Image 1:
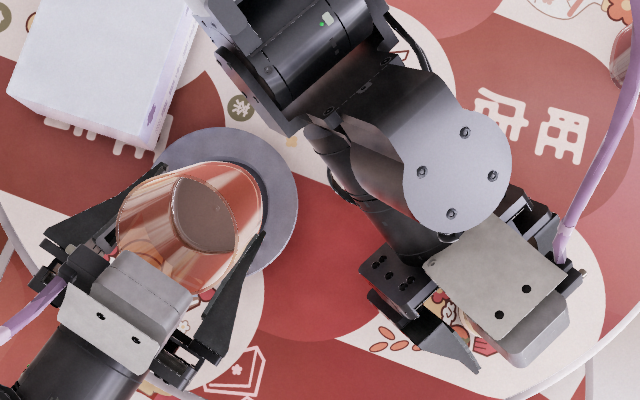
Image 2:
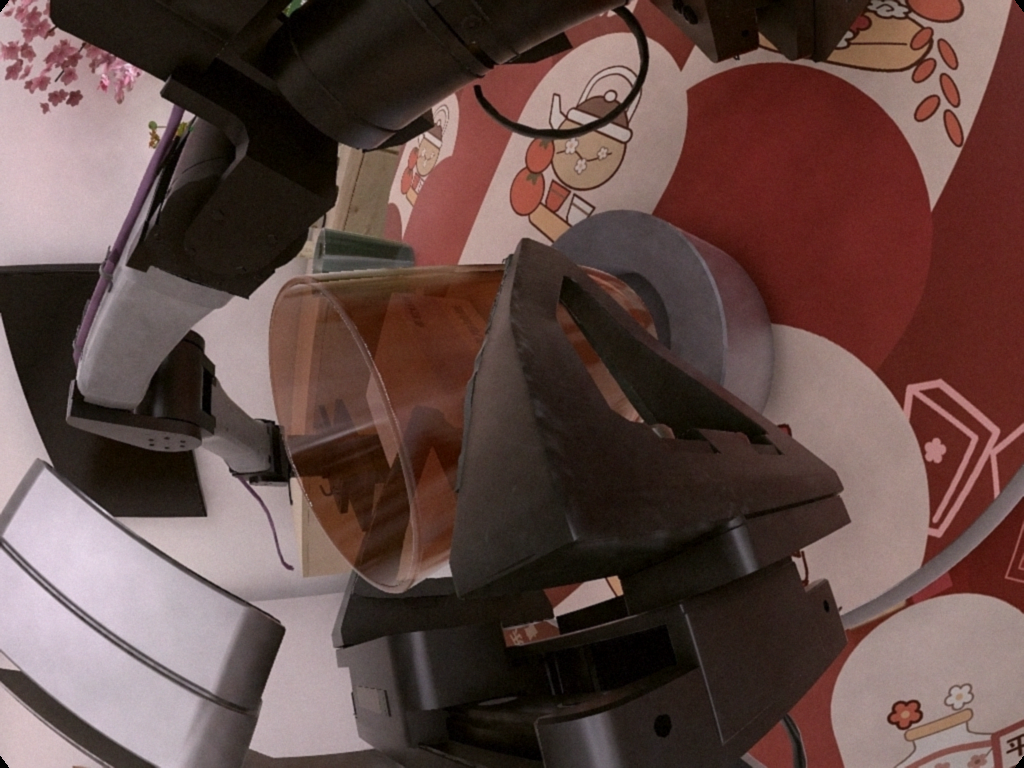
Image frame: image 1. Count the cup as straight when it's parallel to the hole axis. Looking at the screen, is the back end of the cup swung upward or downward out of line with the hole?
downward
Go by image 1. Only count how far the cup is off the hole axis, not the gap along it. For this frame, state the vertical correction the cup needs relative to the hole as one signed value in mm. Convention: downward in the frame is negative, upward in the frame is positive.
+4.0 mm
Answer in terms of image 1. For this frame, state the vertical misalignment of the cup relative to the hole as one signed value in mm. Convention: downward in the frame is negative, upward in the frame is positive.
-4.0 mm
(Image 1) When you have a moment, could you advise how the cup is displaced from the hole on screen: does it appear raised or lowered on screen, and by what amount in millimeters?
Lowered, 4.0 mm
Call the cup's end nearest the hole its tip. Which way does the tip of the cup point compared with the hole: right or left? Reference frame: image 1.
Right
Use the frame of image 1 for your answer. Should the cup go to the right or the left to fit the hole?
It should go to the right.
